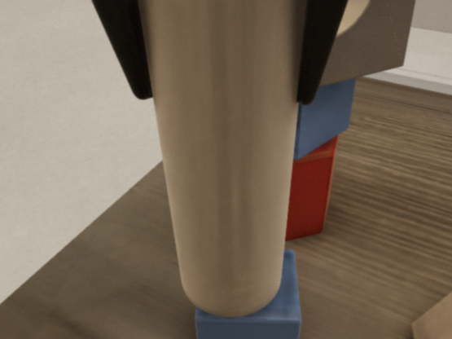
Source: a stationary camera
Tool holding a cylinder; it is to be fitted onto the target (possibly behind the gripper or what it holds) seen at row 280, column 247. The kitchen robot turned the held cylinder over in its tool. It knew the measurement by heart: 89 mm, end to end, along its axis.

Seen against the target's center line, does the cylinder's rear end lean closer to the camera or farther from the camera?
closer
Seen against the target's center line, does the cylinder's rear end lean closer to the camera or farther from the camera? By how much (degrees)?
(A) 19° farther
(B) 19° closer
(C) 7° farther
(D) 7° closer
D
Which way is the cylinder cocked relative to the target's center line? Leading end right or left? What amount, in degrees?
0°
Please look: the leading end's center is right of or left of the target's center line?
left
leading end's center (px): [231, 274]
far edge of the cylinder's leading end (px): [231, 236]
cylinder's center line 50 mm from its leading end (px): [227, 137]
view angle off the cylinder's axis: 36°
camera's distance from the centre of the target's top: 14.9 cm
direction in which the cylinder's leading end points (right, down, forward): [0.04, 0.65, 0.75]
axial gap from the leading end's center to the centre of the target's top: 1.9 mm
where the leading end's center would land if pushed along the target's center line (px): [231, 279]
